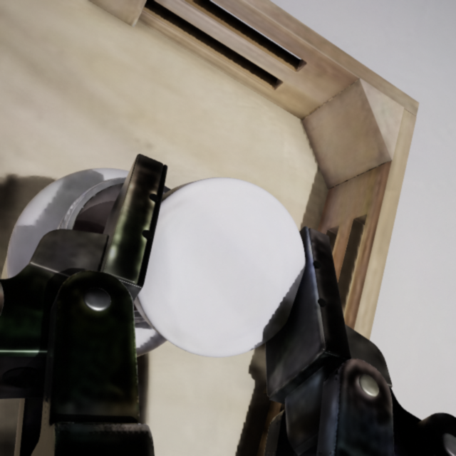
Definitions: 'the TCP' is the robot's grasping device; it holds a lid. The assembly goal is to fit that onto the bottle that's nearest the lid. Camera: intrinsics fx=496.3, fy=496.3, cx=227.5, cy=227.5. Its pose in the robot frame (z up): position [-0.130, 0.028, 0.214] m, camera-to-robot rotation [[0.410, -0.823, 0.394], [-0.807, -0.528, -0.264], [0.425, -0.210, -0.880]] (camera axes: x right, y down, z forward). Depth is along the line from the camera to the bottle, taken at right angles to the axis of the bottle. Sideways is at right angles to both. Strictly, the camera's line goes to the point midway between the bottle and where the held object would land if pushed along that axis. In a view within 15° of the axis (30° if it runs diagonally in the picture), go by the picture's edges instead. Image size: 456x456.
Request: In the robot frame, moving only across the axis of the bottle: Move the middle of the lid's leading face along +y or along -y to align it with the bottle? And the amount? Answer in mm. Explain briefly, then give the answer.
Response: Move down in the image ≈ -11.7 mm, along [-0.56, -0.83, 0.00]
Move farther from the camera ≈ -11.6 mm, along [0.83, -0.56, 0.00]
y: -11.7 × -0.83 + -11.6 × -0.56 = 16.2 mm
Answer: +y, 16.2 mm

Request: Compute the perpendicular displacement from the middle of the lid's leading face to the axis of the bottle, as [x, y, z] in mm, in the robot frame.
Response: [-3.1, 16.2, 0.0]

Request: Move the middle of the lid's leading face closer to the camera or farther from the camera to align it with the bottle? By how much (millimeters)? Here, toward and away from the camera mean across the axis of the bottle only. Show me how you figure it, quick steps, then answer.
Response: Leading end at [210, 264], bottle at [138, 245]
Gap along the axis ≈ 7.3 mm
Pushed straight on, it lands at [199, 268]
Its miss has a component of 44.2 px farther from the camera
Scale that way ≈ 3.82 px/mm
Offset = 44.2 / 3.82 = 11.6 mm
Answer: Closer, 11.6 mm

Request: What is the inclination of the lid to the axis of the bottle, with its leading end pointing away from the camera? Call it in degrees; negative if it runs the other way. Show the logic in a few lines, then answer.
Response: Leading end at [210, 264]
10 mm back along its center line: [223, 266]
If it were straight, that would be at [228, 257]
The difference has a component of 8.0 px closer to the camera
At about 4.05 px/mm, that's 8.0 / 4.05 = 2.0 mm
Its tail end leans asin(2.0 / 10) = 12° that way, so its leading end points farther from the camera
Answer: 12

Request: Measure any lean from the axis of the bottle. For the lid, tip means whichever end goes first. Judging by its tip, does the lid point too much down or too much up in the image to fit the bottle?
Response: up

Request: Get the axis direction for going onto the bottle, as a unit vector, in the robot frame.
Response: [0.00, 0.00, -1.00]

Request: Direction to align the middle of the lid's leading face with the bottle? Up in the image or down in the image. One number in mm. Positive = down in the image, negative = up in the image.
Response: -11.7

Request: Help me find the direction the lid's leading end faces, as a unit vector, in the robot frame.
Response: [0.24, 0.00, -0.97]
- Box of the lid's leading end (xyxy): [125, 180, 286, 348]
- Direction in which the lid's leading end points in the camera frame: [-0.31, 0.01, 0.95]
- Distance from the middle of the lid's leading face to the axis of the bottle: 16.5 mm
